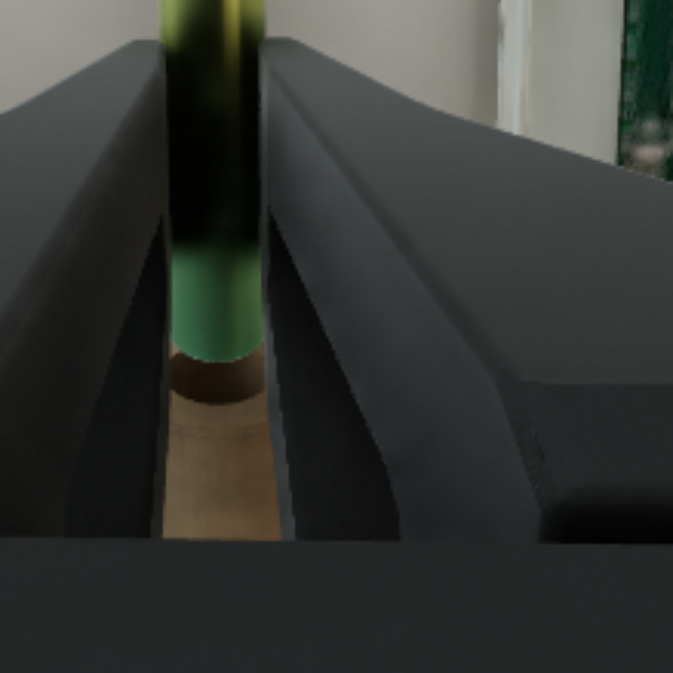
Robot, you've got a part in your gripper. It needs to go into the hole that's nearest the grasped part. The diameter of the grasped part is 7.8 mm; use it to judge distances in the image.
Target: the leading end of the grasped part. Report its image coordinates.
x=217, y=342

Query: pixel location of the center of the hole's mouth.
x=217, y=372

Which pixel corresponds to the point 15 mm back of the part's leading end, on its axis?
x=214, y=177

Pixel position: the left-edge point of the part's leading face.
x=167, y=342

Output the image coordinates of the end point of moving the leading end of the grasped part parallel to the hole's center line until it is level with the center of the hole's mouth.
x=219, y=409

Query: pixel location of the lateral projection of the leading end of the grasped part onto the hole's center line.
x=215, y=306

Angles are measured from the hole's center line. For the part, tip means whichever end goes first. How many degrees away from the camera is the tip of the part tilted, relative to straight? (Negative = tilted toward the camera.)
5°

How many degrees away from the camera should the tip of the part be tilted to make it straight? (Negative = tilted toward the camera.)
-5°

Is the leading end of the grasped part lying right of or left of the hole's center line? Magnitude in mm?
0 mm

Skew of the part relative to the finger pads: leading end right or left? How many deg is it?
0 deg

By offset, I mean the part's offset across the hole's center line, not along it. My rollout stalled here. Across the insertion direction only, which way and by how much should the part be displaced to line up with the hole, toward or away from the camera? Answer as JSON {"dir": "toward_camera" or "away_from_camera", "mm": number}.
{"dir": "away_from_camera", "mm": 5}

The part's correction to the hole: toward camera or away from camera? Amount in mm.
Away from camera, 5 mm.
